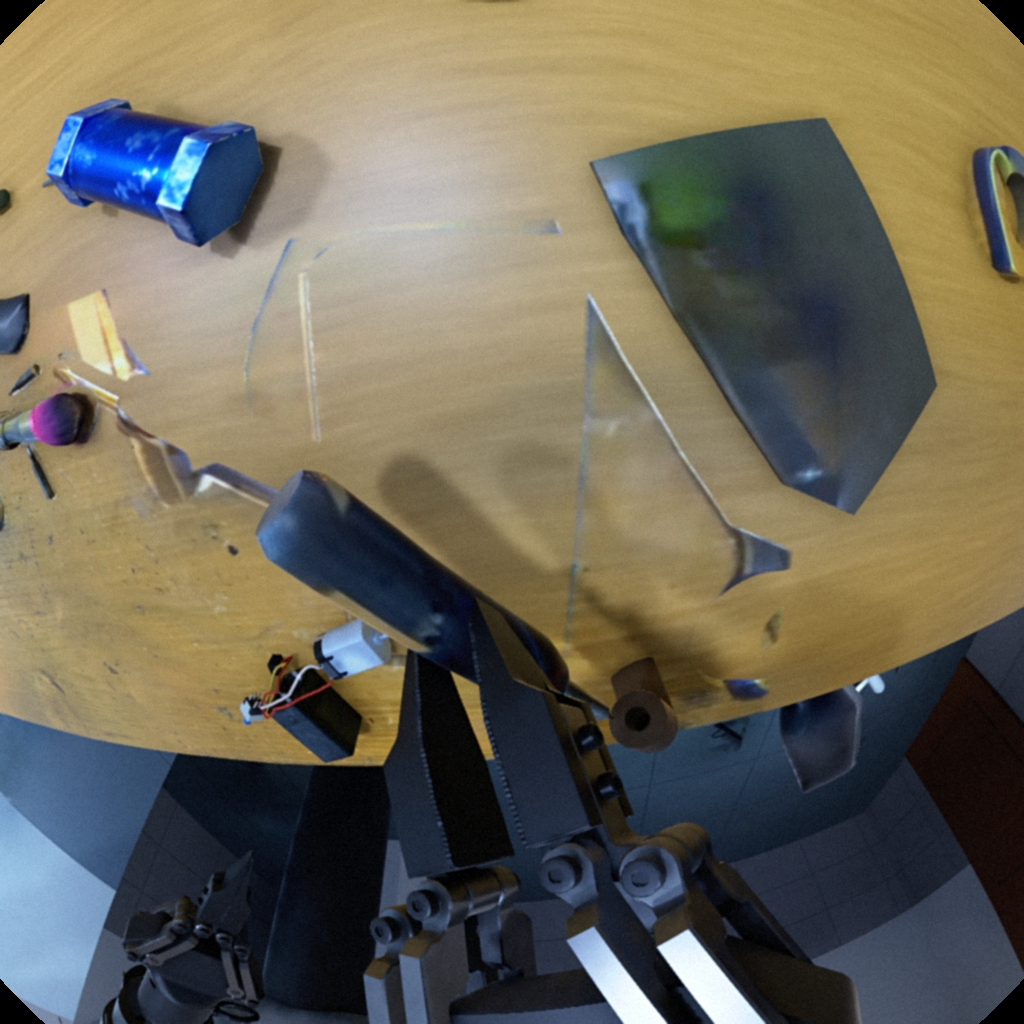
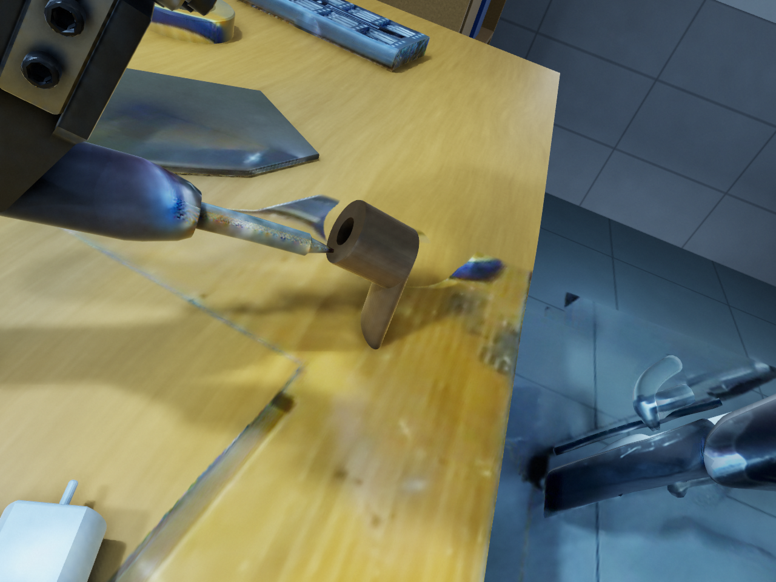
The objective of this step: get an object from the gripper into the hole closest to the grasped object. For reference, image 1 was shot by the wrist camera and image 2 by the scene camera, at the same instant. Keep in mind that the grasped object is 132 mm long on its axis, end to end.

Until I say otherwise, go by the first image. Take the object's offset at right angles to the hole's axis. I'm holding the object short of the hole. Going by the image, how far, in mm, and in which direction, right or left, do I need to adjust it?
8.2 mm, right

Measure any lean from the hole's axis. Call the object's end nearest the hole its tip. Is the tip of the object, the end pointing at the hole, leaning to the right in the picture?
Yes

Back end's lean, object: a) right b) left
b

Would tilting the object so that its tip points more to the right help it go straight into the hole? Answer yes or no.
no

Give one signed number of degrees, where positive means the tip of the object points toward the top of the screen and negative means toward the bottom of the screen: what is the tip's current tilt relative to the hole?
-7

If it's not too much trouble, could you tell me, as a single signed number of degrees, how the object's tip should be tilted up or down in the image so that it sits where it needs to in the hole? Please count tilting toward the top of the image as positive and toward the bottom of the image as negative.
+7°

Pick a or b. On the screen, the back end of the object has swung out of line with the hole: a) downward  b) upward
b
